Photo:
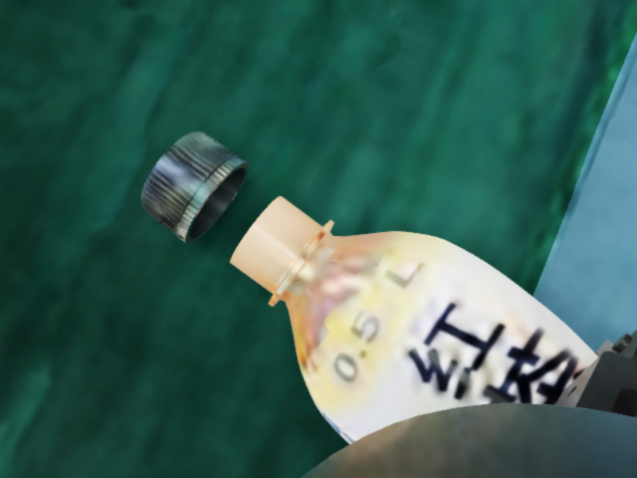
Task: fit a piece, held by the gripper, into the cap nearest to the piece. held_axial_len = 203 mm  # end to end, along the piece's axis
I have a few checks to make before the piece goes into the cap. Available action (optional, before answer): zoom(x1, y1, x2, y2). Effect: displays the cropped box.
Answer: zoom(170, 110, 510, 450)
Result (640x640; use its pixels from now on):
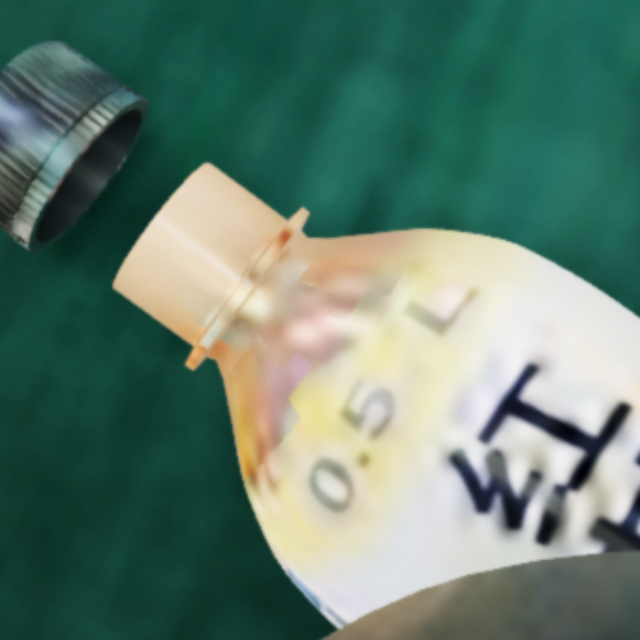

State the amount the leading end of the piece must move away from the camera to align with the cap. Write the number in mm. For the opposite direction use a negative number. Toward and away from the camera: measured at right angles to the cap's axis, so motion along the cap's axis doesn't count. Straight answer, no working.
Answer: 0.3

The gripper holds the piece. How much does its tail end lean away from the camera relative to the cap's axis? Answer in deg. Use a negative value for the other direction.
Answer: 0

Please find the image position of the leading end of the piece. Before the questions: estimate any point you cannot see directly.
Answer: [161, 225]

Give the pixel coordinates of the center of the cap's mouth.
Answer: [89, 175]

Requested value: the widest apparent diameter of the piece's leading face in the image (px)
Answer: 157 px

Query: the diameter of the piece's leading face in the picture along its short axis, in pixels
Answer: 21 px

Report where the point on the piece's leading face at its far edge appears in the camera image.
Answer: [169, 231]

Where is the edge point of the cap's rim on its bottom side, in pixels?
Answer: [39, 243]

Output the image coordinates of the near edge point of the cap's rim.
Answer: [73, 163]

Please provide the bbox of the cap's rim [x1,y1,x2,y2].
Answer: [36, 107, 139, 242]

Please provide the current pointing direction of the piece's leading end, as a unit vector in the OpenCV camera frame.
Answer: [-0.81, -0.59, 0.02]

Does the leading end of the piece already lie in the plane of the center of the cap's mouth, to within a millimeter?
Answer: No

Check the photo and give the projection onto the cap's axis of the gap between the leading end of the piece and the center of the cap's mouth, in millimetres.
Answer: 13.8 mm

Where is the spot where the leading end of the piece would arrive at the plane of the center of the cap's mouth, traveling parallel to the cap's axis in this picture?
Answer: [90, 174]

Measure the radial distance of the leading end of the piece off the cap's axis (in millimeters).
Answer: 0.3 mm
